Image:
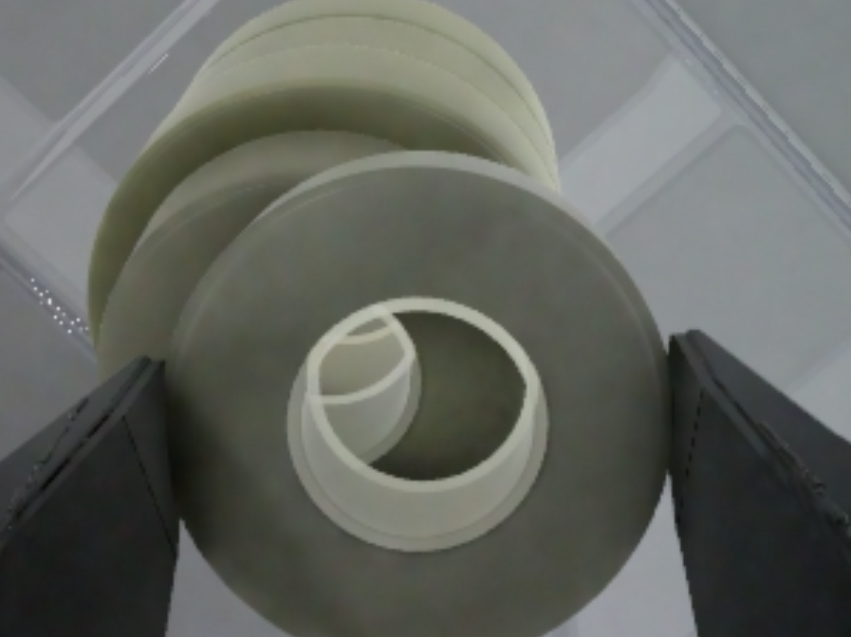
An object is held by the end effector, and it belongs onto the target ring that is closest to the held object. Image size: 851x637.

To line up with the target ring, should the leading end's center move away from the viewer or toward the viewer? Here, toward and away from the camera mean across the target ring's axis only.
away
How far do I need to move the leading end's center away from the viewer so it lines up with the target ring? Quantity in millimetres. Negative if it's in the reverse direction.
7.2
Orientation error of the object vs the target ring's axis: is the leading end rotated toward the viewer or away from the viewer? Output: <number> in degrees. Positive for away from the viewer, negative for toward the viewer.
12
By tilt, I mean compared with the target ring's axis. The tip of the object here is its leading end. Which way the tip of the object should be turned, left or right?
It should be turned to the left.
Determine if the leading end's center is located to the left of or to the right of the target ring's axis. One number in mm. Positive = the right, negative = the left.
11.6
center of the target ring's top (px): (312, 381)
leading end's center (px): (423, 379)
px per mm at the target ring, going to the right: 9.2
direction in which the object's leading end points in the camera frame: [-0.03, -0.13, 0.99]
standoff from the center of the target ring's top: 10.5 mm
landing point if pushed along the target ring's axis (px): (426, 337)
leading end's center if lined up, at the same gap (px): (302, 426)
